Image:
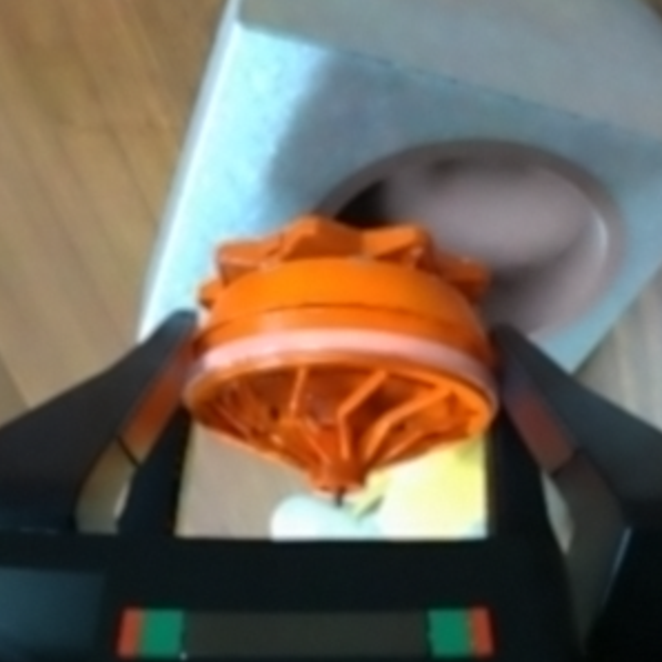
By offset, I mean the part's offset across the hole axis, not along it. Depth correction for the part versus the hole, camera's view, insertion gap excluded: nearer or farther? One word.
farther

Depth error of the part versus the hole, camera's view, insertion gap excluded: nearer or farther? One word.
nearer

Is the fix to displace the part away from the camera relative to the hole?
Yes

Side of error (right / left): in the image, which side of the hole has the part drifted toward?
Left

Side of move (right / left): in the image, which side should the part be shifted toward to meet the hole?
Right

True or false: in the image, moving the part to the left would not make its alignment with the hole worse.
False

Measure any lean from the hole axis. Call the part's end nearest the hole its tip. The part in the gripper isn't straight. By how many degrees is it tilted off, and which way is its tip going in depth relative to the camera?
14°, tip toward the camera

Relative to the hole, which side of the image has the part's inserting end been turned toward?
Right

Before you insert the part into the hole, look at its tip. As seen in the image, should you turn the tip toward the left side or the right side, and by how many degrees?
The left side, 3 degrees
